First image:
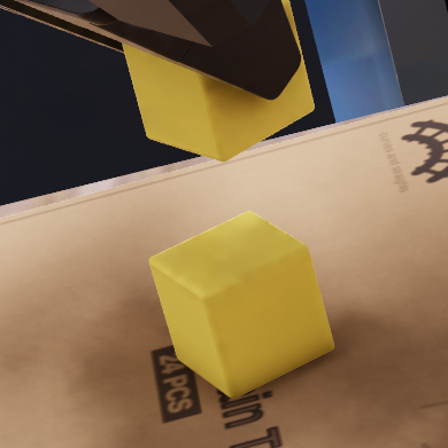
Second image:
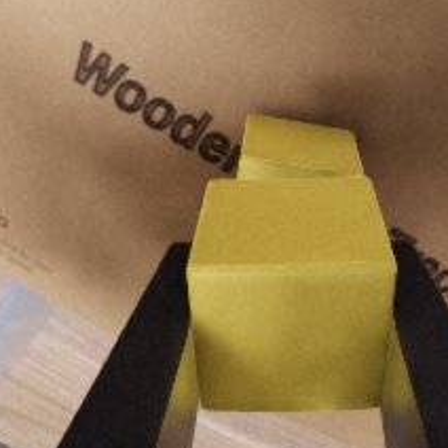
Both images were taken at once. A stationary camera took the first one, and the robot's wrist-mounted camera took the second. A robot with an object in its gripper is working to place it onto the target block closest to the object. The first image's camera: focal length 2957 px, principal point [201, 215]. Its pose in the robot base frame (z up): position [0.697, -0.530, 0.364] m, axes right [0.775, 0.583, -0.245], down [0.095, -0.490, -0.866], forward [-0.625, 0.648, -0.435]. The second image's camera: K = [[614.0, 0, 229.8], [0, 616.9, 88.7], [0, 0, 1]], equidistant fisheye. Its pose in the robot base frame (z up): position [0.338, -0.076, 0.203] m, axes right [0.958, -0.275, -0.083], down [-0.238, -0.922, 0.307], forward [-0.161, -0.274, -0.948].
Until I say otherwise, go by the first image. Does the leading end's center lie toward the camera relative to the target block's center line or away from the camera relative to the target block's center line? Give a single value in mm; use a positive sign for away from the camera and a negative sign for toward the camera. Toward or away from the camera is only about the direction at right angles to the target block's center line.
5.7
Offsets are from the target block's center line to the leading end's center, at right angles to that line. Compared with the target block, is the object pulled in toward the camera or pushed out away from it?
Pushed out
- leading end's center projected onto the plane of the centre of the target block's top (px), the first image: [259, 229]
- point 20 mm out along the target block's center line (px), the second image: [292, 278]
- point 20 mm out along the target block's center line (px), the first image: [202, 165]
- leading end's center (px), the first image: [231, 125]
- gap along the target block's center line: 24.5 mm
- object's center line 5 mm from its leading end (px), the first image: [225, 103]
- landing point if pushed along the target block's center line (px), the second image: [289, 180]
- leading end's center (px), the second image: [289, 246]
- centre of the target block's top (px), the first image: [226, 251]
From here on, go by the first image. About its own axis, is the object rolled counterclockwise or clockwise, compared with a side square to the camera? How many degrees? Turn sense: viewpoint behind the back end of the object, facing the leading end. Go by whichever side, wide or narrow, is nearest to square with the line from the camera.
counterclockwise, 34°
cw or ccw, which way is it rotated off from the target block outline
ccw
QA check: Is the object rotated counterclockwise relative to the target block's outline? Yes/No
Yes
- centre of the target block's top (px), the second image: [291, 222]
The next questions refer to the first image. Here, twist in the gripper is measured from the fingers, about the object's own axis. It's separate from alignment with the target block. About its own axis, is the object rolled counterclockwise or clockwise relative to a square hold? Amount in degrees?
counterclockwise, 1°
